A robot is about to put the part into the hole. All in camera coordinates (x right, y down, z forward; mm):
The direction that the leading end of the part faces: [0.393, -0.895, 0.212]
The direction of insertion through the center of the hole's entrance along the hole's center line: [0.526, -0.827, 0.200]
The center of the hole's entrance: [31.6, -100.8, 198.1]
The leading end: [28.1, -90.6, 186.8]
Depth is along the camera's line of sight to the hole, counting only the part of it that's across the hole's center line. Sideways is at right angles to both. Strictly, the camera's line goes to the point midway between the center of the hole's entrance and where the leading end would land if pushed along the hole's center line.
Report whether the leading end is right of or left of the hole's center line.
Right
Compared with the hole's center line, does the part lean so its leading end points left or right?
Left
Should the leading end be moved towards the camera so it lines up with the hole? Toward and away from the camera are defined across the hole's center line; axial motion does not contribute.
No
